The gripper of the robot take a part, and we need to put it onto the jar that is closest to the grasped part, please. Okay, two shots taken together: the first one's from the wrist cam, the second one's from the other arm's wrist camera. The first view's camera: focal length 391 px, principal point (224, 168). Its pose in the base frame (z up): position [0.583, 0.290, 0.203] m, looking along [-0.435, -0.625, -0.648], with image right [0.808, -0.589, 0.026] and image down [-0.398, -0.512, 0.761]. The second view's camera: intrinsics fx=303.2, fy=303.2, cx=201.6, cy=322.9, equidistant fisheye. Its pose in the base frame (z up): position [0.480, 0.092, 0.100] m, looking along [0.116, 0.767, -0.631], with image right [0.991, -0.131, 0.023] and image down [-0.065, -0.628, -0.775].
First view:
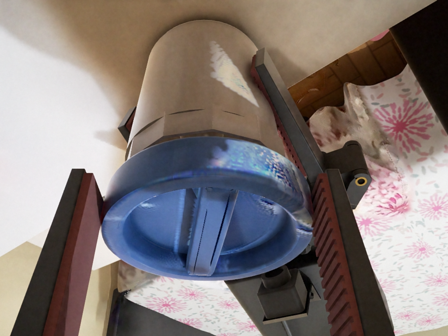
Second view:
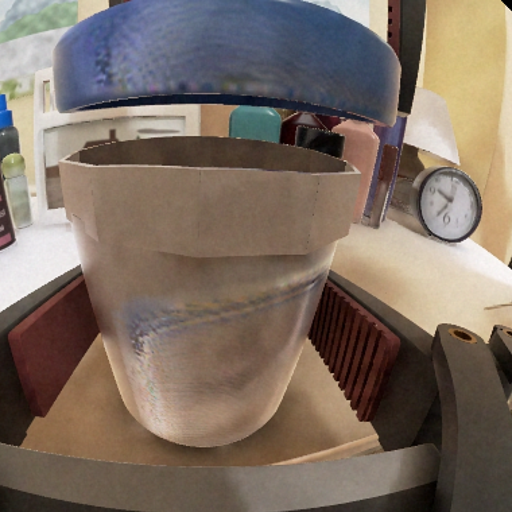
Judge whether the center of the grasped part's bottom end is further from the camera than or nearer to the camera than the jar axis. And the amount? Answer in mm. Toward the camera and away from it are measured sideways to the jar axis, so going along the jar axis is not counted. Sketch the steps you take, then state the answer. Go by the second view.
The second view: leading end at (226, 102), jar at (210, 145)
The first view: leading end at (209, 203), jar at (206, 189)
Let g be the gap along the axis, d the offset away from the second view's camera, and s the offset to the right in the second view
s ≈ 3.6 mm
In the second view it looks 12.5 mm out along the axis: 1.0 g + 0.09 d = 12.5
In the first view it looks 6.4 mm out along the axis: 0.8 g - 0.54 d - 0.28 s = 6.4
Solving: g = 12.1 mm, d = 4.2 mm
So: 4.2 mm further
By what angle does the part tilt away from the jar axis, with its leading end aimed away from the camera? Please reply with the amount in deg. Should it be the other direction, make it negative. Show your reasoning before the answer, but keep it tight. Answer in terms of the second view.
If it were straight, the part would be seen about 93° from end-on
It's seen about 91° from end-on
Its tail end leans 93 - 91 = 2° nearer to the camera, so its leading end points further from the camera
So: 2
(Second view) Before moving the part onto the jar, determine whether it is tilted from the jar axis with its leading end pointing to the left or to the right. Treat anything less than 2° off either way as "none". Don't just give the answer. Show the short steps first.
Leading end at (226, 102)
10 mm back along its center line: (226, 68)
If it were straight, that would be at (227, 68)
The difference has a component of 0.5 px to the left
At about 3.81 px/mm, that's 0.5 / 3.81 = 0.1 mm
Its tail end leans asin(0.1 / 10) = 1° that way, so its leading end points to the right
So: none
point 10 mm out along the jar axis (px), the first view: (206, 206)
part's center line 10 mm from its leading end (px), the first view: (209, 223)
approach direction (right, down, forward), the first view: [-0.03, -0.76, 0.65]
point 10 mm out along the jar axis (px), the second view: (212, 109)
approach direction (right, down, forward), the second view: [-0.02, 0.78, 0.63]
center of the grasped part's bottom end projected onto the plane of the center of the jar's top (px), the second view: (224, 144)
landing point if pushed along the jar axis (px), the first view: (209, 182)
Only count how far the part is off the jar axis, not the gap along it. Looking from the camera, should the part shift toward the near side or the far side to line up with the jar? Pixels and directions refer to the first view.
Far side
